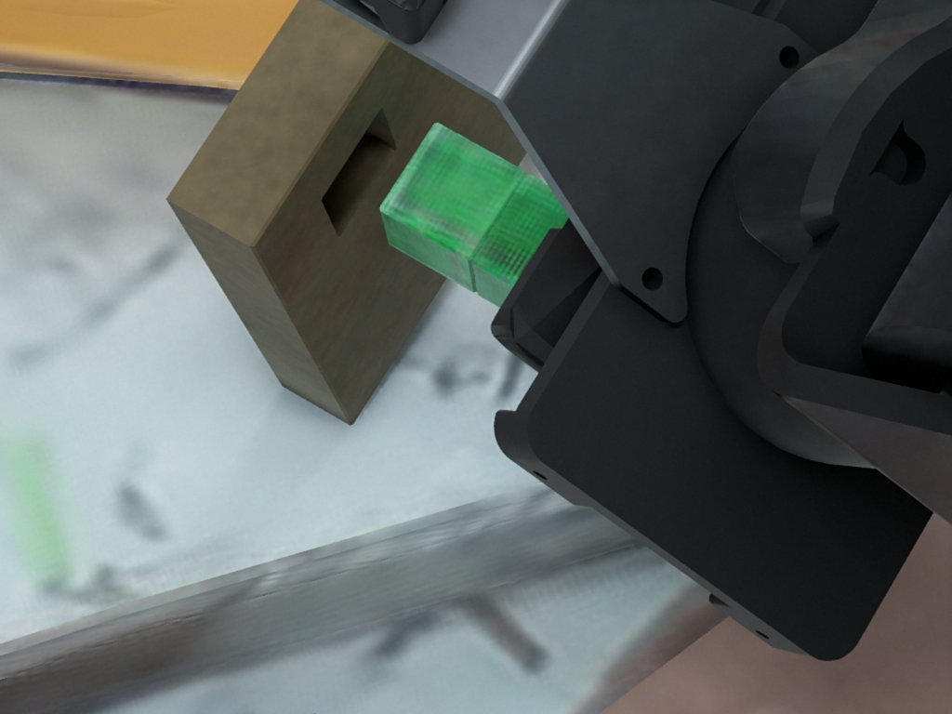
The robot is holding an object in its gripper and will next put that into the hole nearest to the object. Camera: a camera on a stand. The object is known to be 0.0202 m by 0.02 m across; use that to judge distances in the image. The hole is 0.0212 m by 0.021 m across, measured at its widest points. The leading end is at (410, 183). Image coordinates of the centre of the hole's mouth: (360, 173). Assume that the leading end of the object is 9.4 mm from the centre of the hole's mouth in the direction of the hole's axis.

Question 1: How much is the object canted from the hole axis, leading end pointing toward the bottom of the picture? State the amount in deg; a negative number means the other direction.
-1
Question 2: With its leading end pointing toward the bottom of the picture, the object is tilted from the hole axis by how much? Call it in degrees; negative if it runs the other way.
-1
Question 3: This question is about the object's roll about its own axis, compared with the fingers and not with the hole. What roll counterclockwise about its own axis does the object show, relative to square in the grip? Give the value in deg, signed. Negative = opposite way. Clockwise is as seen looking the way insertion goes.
-1
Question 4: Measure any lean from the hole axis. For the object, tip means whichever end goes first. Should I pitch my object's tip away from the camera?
Yes.
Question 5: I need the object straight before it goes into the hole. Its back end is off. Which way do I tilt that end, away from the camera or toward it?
Toward the camera.
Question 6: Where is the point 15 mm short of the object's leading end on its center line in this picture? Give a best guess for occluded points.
(478, 221)
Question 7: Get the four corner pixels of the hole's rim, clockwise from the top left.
(382, 106), (397, 148), (338, 238), (320, 199)
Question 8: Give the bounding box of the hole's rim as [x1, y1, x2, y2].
[320, 106, 397, 238]
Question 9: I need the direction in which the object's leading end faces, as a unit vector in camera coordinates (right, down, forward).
[-0.85, -0.49, 0.19]
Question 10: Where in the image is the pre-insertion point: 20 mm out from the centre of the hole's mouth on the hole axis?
(449, 222)
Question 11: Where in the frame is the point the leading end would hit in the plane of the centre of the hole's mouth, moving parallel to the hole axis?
(368, 160)
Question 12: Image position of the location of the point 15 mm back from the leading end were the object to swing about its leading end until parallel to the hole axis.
(478, 220)
